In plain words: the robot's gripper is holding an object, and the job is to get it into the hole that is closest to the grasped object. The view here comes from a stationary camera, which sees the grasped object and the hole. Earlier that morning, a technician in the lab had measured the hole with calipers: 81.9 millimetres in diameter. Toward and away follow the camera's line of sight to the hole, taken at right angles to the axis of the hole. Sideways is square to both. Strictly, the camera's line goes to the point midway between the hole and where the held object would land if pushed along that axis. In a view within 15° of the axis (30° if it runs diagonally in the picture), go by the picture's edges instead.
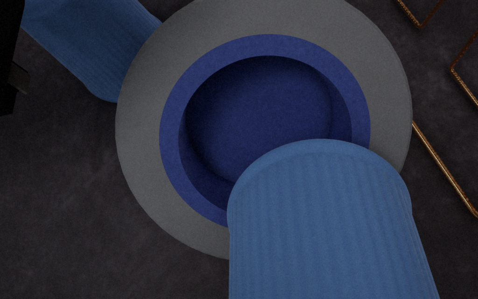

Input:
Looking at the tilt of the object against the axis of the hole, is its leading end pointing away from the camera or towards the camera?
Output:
towards
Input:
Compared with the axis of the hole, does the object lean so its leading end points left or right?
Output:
right
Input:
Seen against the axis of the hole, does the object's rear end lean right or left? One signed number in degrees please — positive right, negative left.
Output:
-9
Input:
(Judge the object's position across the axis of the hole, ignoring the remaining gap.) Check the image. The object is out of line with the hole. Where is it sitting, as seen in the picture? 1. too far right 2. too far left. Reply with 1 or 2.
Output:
1
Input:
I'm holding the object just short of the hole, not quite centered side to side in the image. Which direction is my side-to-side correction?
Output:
Leftward.
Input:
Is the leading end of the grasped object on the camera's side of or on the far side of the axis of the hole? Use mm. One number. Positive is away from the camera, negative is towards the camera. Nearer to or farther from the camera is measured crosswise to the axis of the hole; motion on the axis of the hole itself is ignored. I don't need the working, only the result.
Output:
33
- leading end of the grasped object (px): (315, 218)
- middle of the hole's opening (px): (265, 144)
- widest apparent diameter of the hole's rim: 175 px
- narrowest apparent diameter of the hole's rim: 160 px
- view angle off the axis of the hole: 23°
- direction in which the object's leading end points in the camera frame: [0.10, -0.46, 0.88]
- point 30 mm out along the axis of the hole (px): (273, 172)
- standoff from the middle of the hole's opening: 22 mm
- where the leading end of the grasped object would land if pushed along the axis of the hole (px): (305, 193)
